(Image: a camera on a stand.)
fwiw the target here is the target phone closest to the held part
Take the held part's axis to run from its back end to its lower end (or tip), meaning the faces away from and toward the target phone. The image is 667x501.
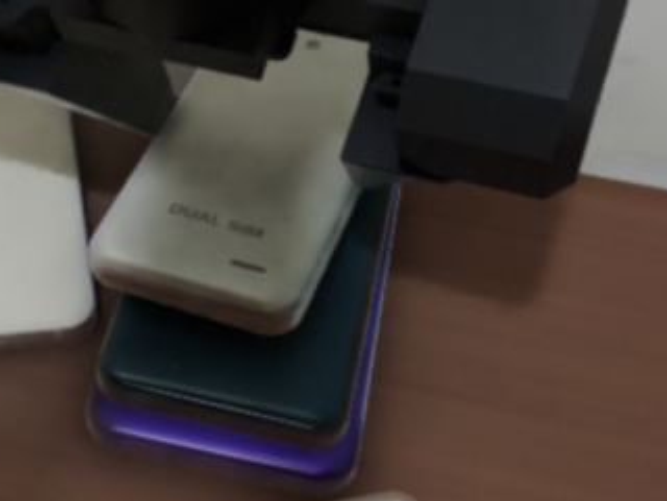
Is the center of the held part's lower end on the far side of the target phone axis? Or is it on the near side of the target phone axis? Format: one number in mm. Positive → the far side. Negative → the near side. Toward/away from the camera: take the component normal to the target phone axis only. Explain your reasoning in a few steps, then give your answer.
Lower end at (267,155), target phone at (267,216)
Gap along the axis ≈ 7.1 mm
Pushed straight on, it lands at (265,172)
Its miss has a component of 43.6 px to the far side
Scale that way ≈ 2.36 px/mm
Offset = 43.6 / 2.36 = 18.5 mm
=> 18.5
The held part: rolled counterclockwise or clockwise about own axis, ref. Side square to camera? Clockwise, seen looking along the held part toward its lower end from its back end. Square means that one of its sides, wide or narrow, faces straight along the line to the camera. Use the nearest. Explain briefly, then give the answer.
Across its lower end, its midline runs from (172,133) to (367,179)
Square to the camera, that would run from (164,157) to (372,154)
So it's rolled about 20° clockwise
=> clockwise
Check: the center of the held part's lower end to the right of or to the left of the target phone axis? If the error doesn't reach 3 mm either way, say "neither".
neither
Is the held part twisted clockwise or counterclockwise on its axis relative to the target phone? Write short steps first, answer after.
Across its lower end, its midline runs from (172,133) to (367,179)
Matched to the target phone, that would run from (167,143) to (371,168)
So it's rolled about 9° clockwise
=> clockwise
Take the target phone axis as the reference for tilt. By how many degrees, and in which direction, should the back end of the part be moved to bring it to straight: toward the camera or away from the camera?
3°, toward the camera
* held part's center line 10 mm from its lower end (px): (267,130)
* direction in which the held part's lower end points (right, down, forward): [0.05, 0.60, 0.80]
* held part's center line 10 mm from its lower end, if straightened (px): (270,131)
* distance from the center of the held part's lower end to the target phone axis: 18.6 mm
